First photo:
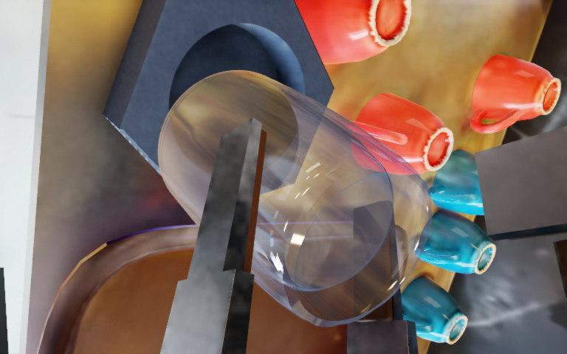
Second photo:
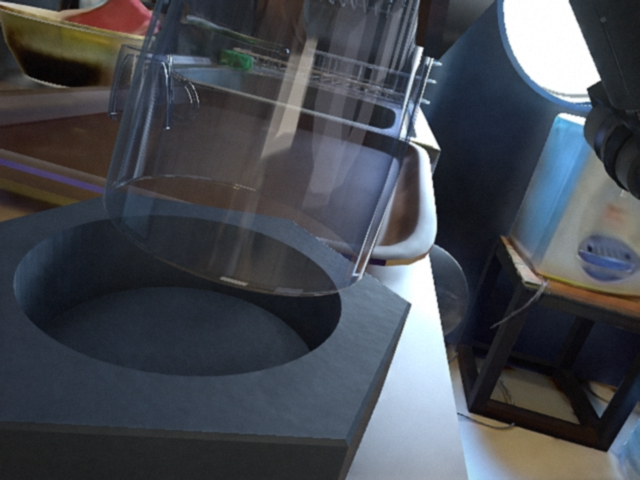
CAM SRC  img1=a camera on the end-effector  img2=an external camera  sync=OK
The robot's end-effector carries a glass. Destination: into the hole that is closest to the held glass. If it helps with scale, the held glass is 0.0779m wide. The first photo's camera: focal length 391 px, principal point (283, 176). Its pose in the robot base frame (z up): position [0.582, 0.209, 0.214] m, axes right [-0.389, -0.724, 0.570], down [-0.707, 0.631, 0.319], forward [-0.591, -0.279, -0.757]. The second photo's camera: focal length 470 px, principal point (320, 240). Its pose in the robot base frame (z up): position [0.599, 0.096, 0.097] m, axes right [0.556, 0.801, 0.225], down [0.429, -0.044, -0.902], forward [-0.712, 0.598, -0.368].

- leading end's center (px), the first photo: (235, 147)
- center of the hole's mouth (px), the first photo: (244, 105)
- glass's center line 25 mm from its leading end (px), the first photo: (255, 163)
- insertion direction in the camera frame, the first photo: [-0.57, -0.32, 0.76]
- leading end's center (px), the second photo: (242, 227)
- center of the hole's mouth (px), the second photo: (194, 274)
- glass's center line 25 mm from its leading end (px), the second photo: (266, 148)
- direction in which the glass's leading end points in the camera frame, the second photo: [-0.33, 0.89, 0.33]
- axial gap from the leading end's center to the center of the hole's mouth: 7.9 mm
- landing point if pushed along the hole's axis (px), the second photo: (238, 251)
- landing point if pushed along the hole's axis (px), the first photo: (227, 143)
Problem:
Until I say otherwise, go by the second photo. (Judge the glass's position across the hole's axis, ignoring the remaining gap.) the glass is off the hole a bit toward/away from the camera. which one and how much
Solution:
away, 18.7 mm
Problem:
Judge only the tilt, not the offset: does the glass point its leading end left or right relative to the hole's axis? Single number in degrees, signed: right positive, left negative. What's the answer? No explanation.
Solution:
-6
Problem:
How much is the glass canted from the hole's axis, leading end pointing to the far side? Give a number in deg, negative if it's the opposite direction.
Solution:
-1
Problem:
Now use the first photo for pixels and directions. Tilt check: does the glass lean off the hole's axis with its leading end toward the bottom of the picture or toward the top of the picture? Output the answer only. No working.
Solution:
up
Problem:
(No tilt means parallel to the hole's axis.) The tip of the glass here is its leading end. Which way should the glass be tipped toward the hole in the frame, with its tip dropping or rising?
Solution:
dropping
